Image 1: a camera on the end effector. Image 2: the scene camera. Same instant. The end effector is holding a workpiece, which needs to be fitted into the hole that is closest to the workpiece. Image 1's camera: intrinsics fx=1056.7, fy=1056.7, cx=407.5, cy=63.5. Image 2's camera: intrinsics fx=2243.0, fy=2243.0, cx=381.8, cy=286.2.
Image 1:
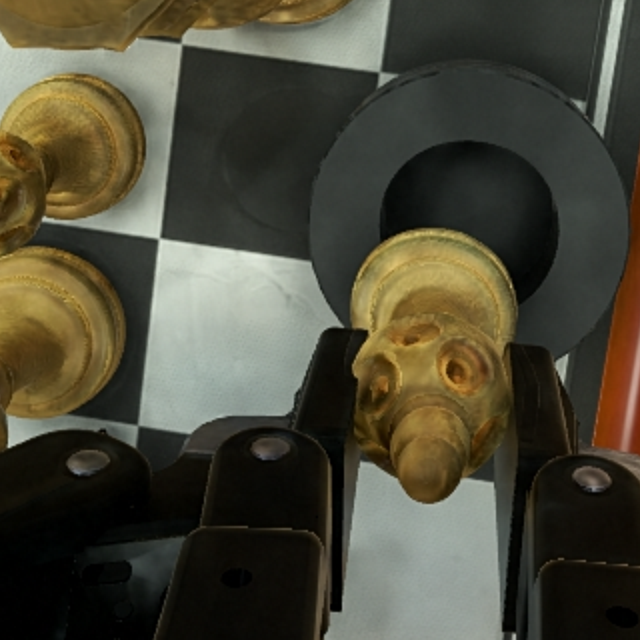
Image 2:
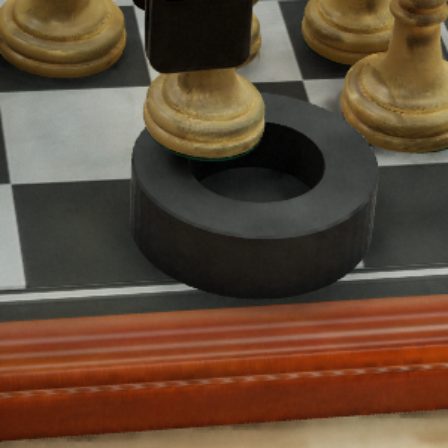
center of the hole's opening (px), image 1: [467, 230]
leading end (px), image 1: [433, 306]
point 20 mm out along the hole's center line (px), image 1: [468, 262]
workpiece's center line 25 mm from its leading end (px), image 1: [431, 353]
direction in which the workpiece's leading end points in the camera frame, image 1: [0.03, -0.05, 1.00]
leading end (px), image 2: [203, 124]
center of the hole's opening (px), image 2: [255, 160]
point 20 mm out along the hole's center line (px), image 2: [261, 90]
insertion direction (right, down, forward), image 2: [-0.10, 0.77, 0.63]
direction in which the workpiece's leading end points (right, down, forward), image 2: [-0.15, 0.77, 0.62]
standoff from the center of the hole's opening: 0.008 m
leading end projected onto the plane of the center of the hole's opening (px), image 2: [201, 152]
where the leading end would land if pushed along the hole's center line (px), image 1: [434, 292]

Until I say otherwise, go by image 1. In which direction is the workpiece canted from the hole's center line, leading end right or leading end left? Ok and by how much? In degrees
1° left

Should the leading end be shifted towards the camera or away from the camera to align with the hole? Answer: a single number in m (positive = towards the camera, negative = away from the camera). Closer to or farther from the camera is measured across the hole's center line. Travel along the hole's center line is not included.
0.012

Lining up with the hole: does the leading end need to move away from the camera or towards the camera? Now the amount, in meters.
0.012 m towards

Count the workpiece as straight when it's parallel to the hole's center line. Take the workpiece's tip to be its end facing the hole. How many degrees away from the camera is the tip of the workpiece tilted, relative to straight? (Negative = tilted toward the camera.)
3°

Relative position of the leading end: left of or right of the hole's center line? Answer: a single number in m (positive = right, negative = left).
-0.005
